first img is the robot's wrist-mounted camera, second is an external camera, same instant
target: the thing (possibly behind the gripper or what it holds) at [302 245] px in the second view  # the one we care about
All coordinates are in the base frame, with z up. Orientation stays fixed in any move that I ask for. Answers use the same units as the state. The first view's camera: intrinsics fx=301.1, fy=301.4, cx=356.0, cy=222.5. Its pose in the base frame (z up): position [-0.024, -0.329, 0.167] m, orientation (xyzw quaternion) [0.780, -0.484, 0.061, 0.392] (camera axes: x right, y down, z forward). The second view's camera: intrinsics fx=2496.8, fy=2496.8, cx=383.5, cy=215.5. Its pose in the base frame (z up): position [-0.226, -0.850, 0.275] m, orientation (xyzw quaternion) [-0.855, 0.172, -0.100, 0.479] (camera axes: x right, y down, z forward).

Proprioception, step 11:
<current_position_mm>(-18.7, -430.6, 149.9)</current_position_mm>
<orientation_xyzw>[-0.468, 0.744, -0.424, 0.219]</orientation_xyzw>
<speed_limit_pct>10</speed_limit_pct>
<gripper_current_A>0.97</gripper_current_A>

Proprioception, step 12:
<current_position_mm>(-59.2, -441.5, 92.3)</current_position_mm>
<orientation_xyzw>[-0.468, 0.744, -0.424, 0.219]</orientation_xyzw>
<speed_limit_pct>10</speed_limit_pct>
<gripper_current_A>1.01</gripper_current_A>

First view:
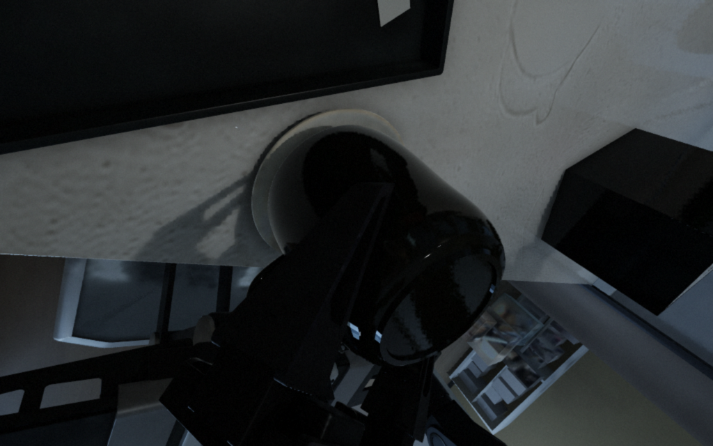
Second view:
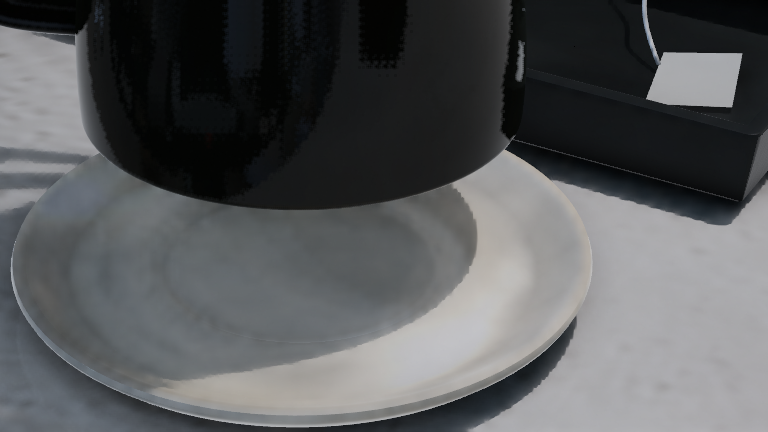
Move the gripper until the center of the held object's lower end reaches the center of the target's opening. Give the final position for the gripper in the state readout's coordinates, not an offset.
(-65.1, -455.9, 70.1)
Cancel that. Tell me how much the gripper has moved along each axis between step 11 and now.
(-40.5, -10.9, -57.6)
